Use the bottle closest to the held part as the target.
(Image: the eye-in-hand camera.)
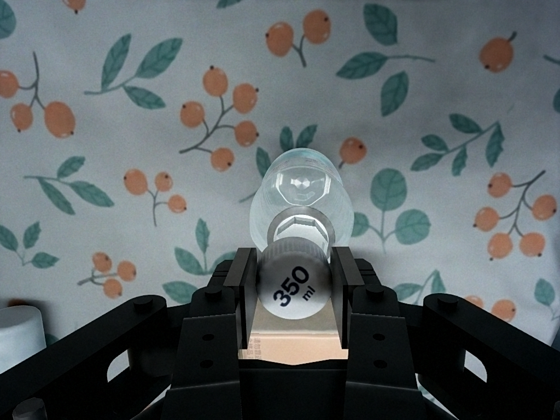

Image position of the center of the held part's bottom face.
[292, 269]
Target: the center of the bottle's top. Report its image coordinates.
[300, 249]
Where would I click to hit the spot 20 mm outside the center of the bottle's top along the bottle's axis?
[300, 267]
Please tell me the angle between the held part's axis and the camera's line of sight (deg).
27.6°
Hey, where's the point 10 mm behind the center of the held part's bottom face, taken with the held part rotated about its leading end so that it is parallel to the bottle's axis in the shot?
[292, 279]
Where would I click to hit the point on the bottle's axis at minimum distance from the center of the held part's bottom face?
[300, 260]
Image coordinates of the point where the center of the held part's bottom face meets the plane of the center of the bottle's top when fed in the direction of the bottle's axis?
[293, 257]
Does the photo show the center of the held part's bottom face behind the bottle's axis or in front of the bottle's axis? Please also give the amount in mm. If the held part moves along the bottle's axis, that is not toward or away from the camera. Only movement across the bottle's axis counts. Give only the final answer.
behind, 4.0 mm
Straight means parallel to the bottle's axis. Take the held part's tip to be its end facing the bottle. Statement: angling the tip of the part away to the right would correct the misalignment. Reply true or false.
true
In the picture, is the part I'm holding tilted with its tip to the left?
Yes
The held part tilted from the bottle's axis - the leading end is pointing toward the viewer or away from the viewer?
toward
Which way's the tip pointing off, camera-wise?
Toward the camera.
